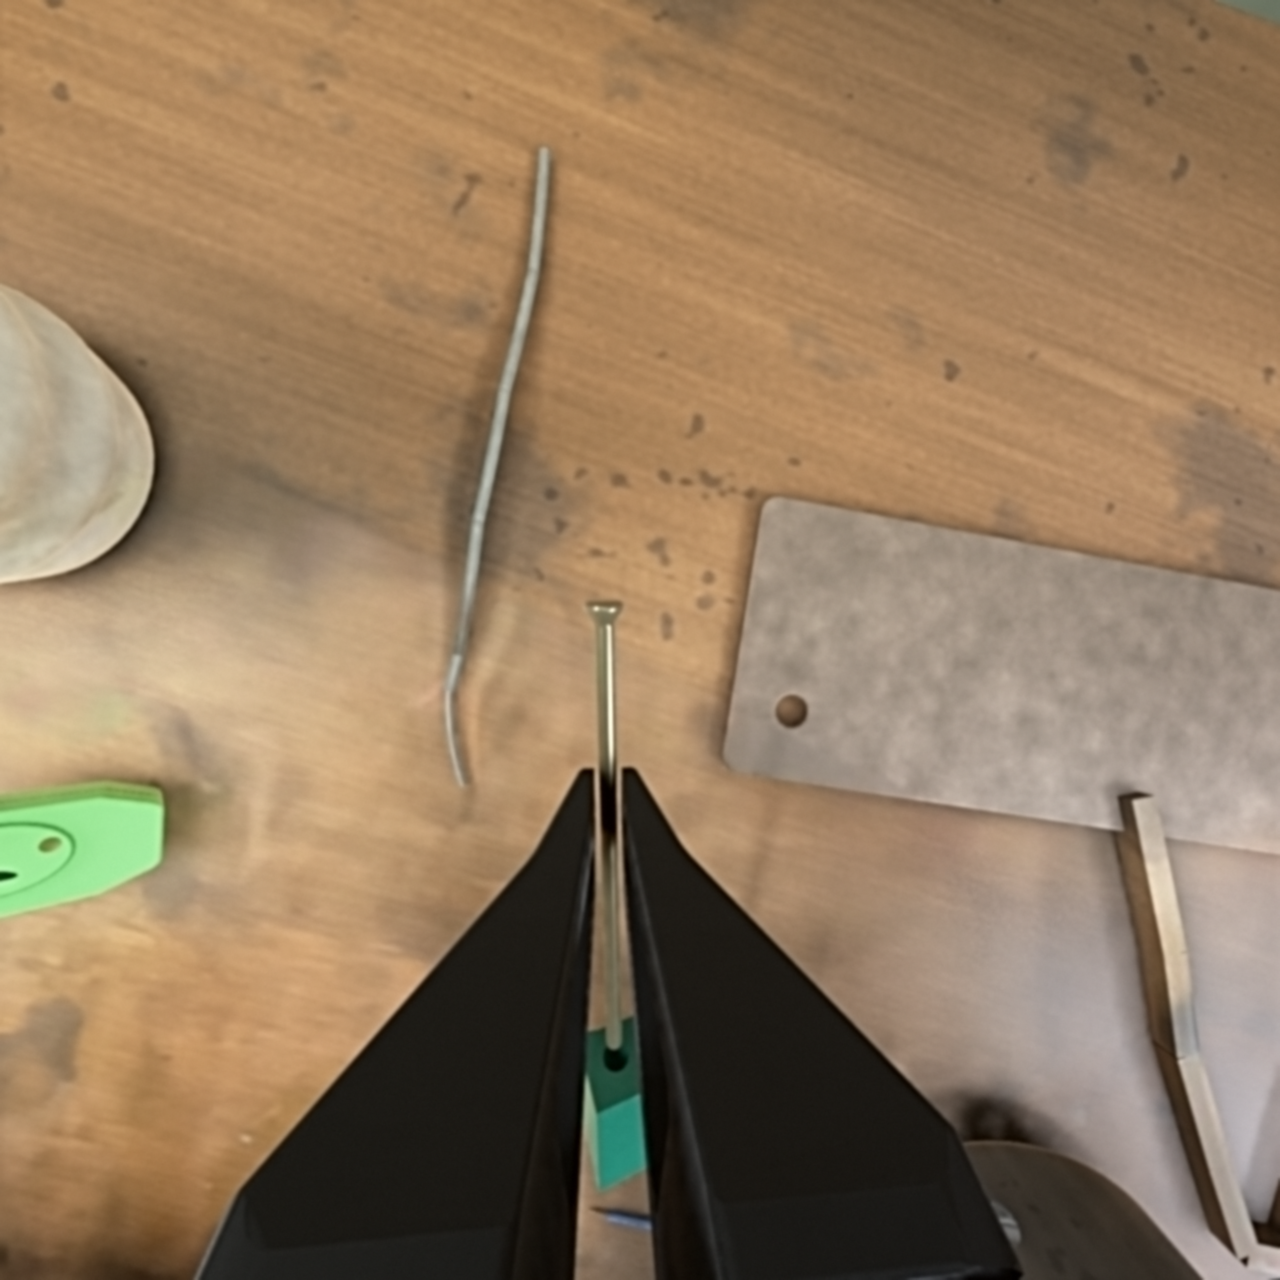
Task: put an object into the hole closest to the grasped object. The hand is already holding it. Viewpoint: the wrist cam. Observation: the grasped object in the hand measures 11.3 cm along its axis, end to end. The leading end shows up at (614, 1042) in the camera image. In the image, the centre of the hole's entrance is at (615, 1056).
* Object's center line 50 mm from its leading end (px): (610, 874)
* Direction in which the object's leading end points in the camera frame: [0.01, 0.97, 0.23]
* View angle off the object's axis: 36°
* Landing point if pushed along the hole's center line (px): (614, 1063)
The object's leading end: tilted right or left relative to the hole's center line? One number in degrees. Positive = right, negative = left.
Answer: 0
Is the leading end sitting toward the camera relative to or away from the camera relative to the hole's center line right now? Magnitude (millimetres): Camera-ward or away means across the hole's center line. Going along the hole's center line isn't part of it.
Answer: Toward, 1.7 mm
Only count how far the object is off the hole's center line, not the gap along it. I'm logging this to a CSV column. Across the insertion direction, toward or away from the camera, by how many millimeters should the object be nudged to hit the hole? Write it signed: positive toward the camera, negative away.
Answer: -1.7
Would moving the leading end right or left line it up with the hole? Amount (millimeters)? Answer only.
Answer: Right, 0.4 mm
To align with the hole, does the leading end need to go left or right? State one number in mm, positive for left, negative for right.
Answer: -0.4
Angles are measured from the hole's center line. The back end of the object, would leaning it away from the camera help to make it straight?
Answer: No
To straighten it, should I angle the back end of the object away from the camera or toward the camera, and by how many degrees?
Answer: Toward the camera, 2 degrees
